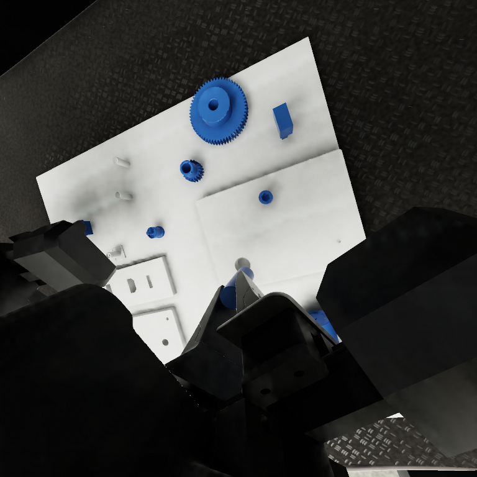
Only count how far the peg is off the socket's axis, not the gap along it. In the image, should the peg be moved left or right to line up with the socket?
Left
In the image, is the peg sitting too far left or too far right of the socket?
Right
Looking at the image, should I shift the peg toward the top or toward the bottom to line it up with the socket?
Shift it toward the top of the image.
